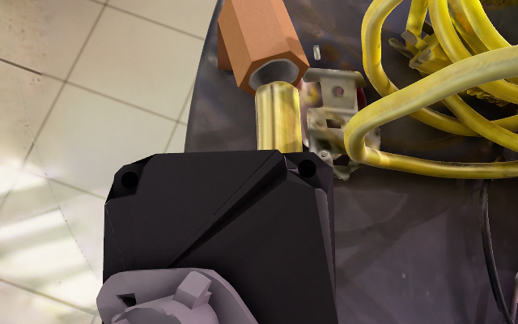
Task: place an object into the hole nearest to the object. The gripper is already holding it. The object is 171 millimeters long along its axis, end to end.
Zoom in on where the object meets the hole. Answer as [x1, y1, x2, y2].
[220, 20, 350, 150]
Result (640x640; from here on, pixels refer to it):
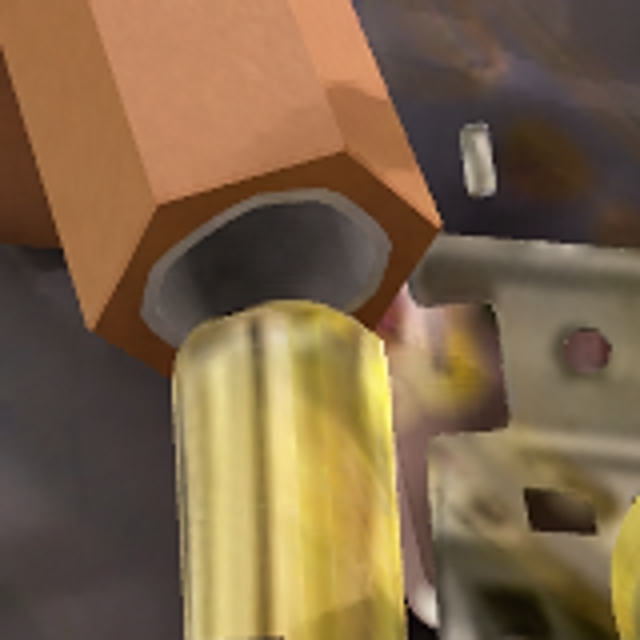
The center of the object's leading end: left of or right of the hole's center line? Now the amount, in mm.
0 mm
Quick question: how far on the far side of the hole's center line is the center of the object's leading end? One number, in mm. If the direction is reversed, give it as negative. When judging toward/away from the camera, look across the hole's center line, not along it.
0
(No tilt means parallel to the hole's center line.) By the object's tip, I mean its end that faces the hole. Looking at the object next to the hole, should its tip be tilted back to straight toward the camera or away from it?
Its tip should be tilted back away from the camera.
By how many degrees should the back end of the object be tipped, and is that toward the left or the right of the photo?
15°, toward the right.
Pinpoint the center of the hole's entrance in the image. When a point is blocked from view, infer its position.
(266, 280)
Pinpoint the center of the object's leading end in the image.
(275, 313)
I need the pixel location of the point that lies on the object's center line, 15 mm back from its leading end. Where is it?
(286, 482)
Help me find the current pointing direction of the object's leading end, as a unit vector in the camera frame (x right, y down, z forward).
[-0.05, -0.98, 0.18]
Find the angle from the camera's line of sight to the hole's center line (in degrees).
53°
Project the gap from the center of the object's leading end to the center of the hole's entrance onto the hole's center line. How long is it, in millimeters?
4 mm
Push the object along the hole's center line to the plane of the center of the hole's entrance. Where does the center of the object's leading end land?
(263, 278)
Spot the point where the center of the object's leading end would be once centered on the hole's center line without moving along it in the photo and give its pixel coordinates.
(279, 315)
